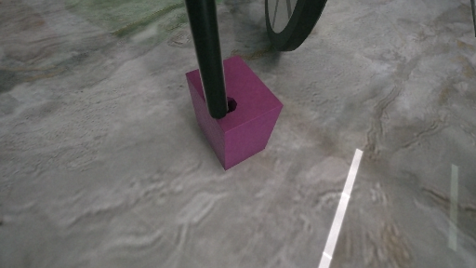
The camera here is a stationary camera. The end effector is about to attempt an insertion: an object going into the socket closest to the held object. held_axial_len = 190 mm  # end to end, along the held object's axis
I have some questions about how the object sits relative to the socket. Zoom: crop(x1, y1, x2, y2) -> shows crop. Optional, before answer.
crop(160, 30, 280, 150)
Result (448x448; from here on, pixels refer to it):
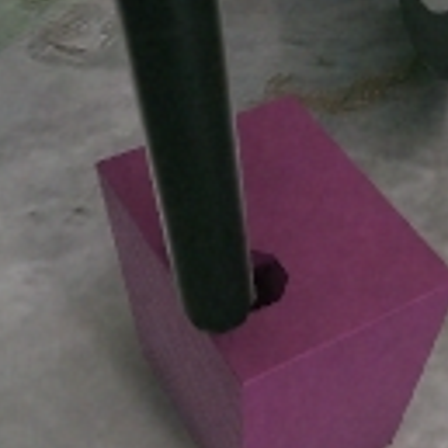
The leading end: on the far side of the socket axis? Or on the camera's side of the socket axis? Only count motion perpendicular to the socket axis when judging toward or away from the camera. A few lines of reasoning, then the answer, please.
Leading end at (220, 316), socket at (248, 278)
Gap along the axis ≈ 1.0 mm
Pushed straight in, it lands at (220, 321)
Its miss has a component of 41.9 px towards the camera
Scale that way ≈ 6.63 px/mm
Offset = 41.9 / 6.63 = 6.3 mm
Final answer: Camera's side
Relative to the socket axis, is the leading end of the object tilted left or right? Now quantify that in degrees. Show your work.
Leading end at (220, 316)
30 mm back along its center line: (175, 43)
If it were straight, that would be at (206, 85)
The difference has a component of 33.1 px left
At about 12.48 px/mm, that's 33.1 / 12.48 = 2.7 mm
Its back end leans asin(2.7 / 30) = 5° that way, so its leading end points right
Final answer: Right, 5°
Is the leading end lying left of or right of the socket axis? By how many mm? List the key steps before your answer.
Leading end at (220, 316), socket at (248, 278)
Gap along the axis ≈ 1.0 mm
Pushed straight in, it lands at (220, 321)
Its miss has a component of 29.5 px left
Scale that way ≈ 8.35 px/mm
Offset = 29.5 / 8.35 = 3.5 mm
Final answer: Left, 3.5 mm
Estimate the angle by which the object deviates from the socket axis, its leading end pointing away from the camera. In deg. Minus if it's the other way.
-13
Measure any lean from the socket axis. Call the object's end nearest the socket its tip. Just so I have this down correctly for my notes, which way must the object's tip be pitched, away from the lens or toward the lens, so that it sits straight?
Away
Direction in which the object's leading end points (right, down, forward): [0.05, 0.68, 0.73]
